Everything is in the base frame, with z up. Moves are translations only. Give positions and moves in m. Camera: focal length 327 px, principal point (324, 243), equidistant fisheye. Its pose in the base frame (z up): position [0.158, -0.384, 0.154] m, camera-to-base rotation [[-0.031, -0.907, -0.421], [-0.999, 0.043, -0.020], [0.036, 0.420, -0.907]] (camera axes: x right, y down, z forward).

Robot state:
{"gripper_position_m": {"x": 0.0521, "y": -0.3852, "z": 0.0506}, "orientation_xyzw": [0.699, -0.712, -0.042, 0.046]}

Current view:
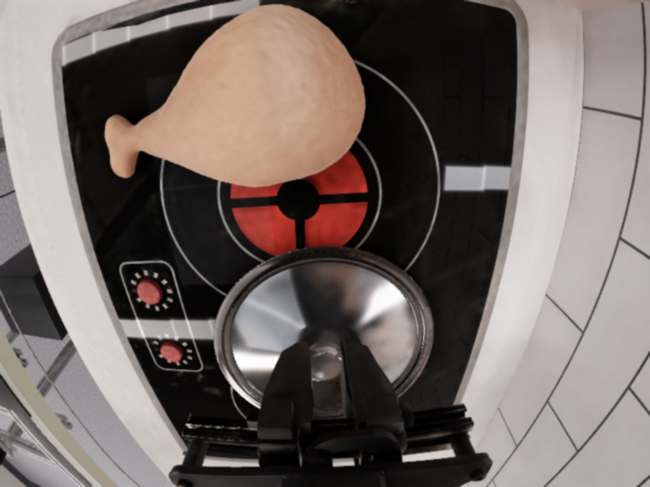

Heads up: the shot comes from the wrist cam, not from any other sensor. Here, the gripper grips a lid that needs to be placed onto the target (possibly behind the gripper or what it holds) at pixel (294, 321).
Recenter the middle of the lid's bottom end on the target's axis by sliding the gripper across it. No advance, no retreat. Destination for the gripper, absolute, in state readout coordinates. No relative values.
{"x": 0.0635, "y": -0.3723, "z": 0.0506}

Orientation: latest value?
[0.699, -0.712, -0.042, 0.046]
